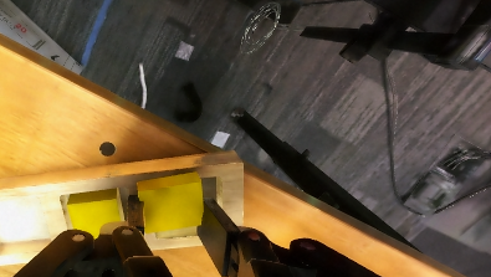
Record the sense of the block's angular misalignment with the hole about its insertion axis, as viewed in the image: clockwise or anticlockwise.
anticlockwise
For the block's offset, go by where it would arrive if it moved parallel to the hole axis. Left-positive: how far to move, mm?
-7.7 mm
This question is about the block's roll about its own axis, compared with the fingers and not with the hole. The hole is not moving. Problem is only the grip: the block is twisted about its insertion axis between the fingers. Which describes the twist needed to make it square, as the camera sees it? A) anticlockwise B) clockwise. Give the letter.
B
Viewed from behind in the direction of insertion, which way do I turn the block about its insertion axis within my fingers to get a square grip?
Clockwise
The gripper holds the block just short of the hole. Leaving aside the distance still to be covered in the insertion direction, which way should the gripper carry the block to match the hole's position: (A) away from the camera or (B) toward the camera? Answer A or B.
A
